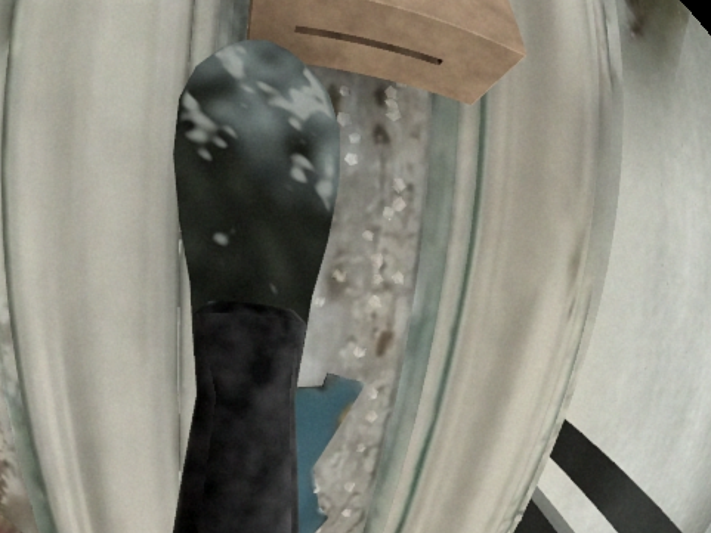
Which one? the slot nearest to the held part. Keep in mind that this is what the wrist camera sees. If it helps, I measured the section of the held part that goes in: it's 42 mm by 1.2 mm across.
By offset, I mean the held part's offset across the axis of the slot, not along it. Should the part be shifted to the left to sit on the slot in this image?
No

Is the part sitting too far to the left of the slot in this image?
Yes

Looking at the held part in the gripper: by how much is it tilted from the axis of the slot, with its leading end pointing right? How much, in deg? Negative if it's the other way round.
0

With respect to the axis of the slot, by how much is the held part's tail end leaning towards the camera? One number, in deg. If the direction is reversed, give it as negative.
3

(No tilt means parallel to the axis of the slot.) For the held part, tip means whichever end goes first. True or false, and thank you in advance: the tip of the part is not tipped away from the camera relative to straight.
False

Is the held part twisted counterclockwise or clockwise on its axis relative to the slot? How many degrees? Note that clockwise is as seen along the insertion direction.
11° clockwise

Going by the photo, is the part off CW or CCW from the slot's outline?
It's off 11° CW.
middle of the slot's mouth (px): [371, 43]
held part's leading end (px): [266, 41]
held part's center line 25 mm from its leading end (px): [263, 103]
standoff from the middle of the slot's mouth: 3.4 mm
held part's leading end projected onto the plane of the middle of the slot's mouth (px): [267, 33]
